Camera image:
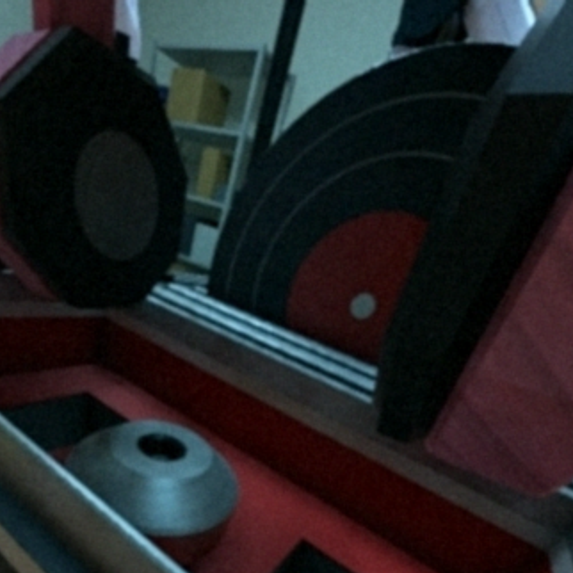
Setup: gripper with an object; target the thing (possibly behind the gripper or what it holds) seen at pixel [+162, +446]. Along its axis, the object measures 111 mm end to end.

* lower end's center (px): (221, 351)
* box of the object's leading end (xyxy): [21, 288, 546, 507]
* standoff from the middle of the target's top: 20.9 mm
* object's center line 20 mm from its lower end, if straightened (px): (252, 239)
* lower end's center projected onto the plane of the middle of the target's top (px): (197, 439)
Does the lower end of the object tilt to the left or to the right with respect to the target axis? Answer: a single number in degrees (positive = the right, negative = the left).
4.1
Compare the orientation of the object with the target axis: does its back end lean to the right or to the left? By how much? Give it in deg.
4.1 degrees left
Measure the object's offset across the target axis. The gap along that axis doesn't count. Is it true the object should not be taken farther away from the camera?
Yes
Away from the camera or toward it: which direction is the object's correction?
Toward the camera.
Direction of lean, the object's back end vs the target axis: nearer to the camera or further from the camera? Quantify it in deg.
2.0 degrees further
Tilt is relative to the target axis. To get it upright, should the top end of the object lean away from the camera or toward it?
toward
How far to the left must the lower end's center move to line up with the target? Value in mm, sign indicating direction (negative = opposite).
7.2
